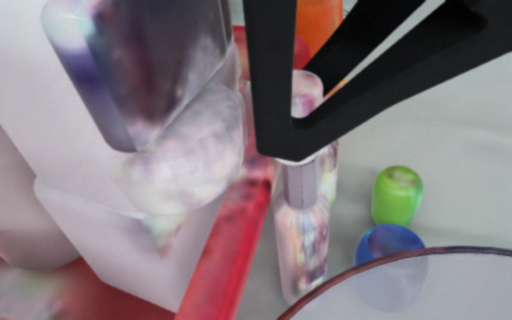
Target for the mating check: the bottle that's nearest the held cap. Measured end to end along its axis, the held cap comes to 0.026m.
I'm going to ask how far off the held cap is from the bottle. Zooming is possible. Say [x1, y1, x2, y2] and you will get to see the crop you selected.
[220, 50, 350, 180]
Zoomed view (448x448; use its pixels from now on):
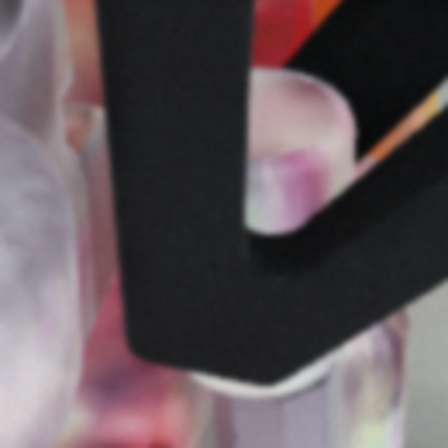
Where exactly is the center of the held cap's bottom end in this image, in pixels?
(256, 342)
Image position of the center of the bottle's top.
(273, 356)
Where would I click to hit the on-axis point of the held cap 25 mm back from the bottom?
(255, 123)
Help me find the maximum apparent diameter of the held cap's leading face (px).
172 px
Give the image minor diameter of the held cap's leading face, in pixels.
115 px
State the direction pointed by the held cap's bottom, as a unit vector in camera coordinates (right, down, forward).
[0.07, 0.72, 0.69]
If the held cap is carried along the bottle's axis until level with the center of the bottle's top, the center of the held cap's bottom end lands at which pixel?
(257, 361)
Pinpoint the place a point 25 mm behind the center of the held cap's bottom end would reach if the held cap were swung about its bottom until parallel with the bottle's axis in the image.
(246, 124)
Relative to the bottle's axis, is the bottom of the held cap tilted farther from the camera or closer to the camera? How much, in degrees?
0 degrees
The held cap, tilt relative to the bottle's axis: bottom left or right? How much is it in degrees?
left, 2 degrees
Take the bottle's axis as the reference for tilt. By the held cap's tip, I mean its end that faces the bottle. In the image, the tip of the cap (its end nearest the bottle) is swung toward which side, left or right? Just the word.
left
